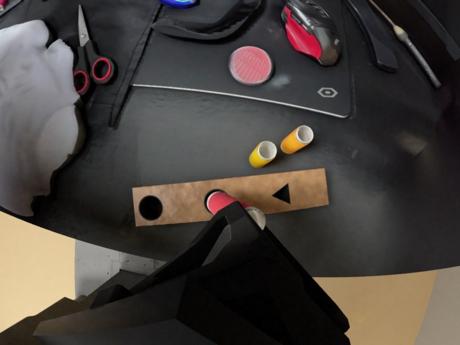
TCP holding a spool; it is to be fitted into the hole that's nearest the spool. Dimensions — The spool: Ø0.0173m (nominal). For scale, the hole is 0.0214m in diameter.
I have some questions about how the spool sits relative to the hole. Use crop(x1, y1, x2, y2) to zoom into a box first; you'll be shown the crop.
crop(180, 150, 280, 250)
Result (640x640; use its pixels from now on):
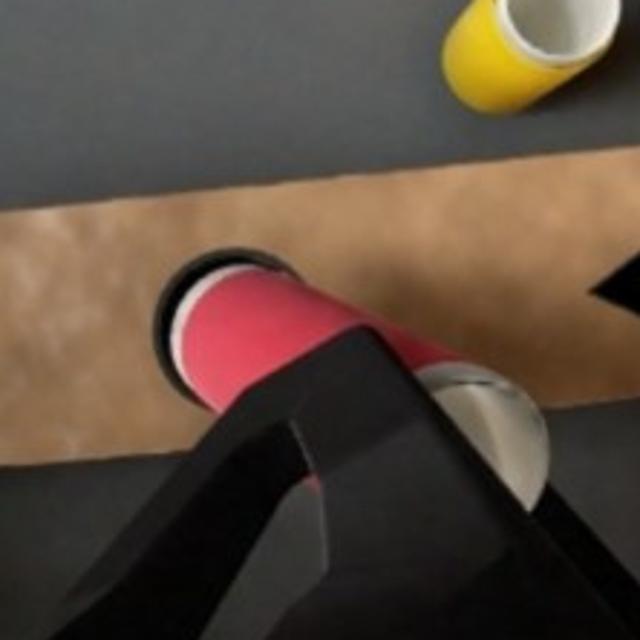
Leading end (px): (239, 335)
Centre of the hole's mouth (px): (236, 331)
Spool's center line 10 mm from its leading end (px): (268, 352)
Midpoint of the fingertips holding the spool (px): (387, 426)
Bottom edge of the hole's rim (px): (236, 407)
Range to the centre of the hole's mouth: 21.1 cm
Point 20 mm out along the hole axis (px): (236, 335)
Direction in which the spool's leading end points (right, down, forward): [-0.37, -0.08, 0.93]
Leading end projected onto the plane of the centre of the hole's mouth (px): (239, 328)

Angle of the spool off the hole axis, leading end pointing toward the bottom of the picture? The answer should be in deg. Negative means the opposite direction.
-10

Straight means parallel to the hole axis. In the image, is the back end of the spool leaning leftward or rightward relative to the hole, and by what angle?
Rightward, 19°

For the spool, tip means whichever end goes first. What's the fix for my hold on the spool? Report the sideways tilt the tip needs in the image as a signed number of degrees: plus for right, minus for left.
19°
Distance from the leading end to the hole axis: 0.6 mm
